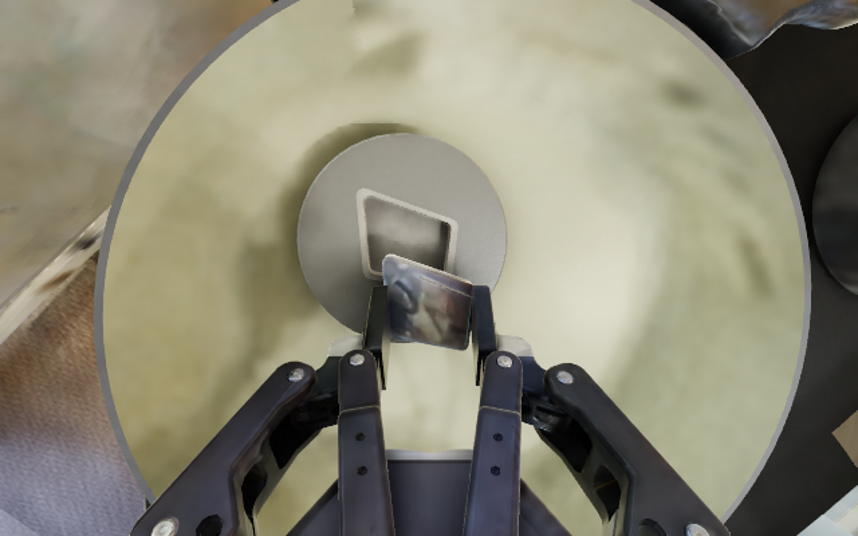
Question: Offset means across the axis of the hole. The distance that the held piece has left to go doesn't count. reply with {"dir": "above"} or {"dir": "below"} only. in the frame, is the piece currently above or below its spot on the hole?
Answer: {"dir": "below"}
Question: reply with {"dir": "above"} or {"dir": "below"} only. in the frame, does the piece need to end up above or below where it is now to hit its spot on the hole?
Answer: {"dir": "above"}
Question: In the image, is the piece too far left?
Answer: No
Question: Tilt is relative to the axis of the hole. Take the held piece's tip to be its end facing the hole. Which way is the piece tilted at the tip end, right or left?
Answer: Right
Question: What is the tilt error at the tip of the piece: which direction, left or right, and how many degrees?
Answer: Right, 3°
